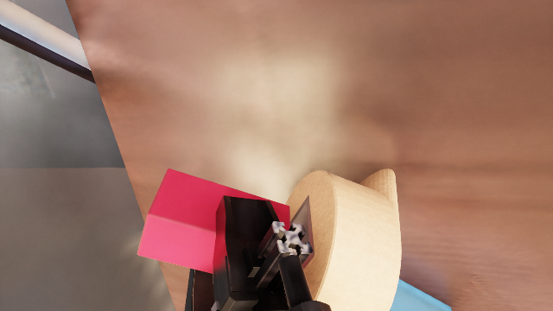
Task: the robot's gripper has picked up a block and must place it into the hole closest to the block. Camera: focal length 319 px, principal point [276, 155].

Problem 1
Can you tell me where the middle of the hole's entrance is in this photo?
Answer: [293, 246]

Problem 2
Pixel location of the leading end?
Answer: [278, 246]

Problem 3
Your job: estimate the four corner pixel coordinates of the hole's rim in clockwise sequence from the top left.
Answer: [306, 203], [310, 253], [279, 293], [279, 241]

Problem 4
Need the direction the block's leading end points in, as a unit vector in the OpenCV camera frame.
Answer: [0.92, 0.32, 0.23]

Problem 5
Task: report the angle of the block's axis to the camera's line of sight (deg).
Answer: 72°

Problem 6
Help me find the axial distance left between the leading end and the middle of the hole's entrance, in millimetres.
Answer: 4.2 mm

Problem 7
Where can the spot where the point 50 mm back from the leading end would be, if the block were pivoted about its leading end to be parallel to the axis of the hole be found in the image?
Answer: [176, 214]

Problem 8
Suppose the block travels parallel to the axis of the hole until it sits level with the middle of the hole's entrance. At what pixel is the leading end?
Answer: [286, 248]

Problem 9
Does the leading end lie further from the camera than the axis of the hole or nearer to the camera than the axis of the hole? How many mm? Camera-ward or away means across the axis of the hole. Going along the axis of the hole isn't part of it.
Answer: Further, 7.7 mm

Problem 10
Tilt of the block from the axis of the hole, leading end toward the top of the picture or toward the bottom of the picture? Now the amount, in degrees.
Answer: Up, 1°

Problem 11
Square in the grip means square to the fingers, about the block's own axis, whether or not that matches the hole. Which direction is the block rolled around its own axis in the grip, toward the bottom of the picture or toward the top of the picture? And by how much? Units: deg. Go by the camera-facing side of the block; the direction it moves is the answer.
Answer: Down, 2°
